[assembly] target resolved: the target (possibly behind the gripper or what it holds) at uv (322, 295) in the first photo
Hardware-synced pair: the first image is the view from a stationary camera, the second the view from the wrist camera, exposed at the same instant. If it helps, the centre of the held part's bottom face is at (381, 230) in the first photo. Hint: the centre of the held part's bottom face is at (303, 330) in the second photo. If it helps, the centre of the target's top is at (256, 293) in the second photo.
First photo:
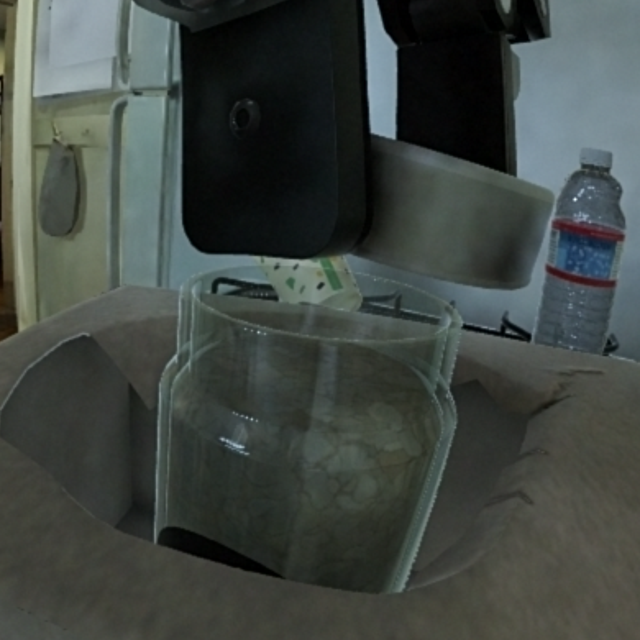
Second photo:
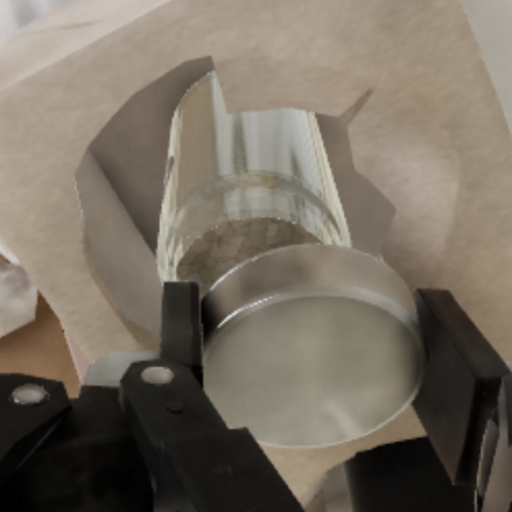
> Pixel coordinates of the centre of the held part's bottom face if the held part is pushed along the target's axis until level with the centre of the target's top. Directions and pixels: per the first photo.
(374, 291)
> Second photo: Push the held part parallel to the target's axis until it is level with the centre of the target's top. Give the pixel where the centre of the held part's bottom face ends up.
(299, 305)
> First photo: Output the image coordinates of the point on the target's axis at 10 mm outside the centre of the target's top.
(330, 222)
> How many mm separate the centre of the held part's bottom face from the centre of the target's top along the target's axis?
9.0 mm
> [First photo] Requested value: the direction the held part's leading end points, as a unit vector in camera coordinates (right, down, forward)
[-0.18, 0.91, 0.36]
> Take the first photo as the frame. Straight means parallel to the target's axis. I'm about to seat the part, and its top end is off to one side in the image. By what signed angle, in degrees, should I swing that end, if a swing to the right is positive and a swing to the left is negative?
-9°
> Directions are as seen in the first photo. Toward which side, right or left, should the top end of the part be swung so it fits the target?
left
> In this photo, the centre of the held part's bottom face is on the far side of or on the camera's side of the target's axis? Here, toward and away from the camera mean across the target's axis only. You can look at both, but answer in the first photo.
Far side
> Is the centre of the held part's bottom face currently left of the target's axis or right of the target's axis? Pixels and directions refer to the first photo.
Right
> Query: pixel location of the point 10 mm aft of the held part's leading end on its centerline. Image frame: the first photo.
(399, 162)
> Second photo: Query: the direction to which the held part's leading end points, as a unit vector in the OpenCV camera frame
[-0.01, -0.66, 0.76]
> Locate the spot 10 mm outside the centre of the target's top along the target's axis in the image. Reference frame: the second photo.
(258, 319)
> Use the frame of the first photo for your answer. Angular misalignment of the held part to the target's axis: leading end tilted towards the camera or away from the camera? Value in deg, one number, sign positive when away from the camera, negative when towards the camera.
3
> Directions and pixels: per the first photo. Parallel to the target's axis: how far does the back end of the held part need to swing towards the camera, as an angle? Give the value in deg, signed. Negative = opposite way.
-3
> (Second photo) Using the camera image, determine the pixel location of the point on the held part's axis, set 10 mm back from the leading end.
(309, 366)
